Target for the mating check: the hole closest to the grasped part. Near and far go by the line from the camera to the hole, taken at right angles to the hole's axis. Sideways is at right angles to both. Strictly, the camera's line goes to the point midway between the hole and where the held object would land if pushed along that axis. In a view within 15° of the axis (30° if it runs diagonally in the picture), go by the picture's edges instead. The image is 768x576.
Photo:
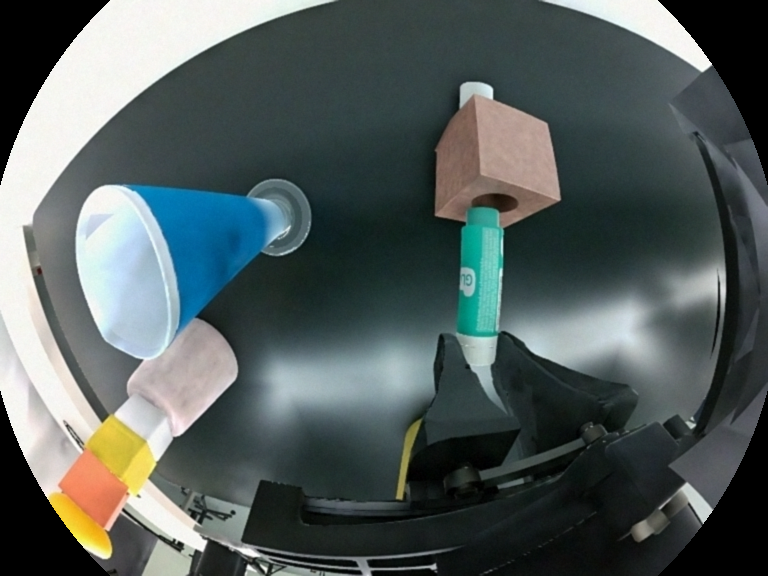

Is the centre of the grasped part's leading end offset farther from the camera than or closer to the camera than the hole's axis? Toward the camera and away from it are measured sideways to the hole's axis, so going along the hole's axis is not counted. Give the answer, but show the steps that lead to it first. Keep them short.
Leading end at [482, 211], hole at [495, 203]
Gap along the axis ≈ 1.8 mm
Pushed straight in, it lands at [482, 208]
Its miss has a component of 4.5 px farther from the camera
Scale that way ≈ 0.87 px/mm
Offset = 4.5 / 0.87 = 5.2 mm
=> Farther
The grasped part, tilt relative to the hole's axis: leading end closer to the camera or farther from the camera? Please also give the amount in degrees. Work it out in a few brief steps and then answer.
If it were straight, the grasped part would be seen about 68° from end-on
It's seen about 75° from end-on
Its rear end leans 75 - 68 = 7° farther from the camera, so its leading end points closer to the camera
=> Closer, 7°
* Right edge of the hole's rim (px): [518, 204]
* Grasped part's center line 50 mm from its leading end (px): [478, 321]
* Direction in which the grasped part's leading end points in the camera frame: [0.05, -1.00, -0.04]
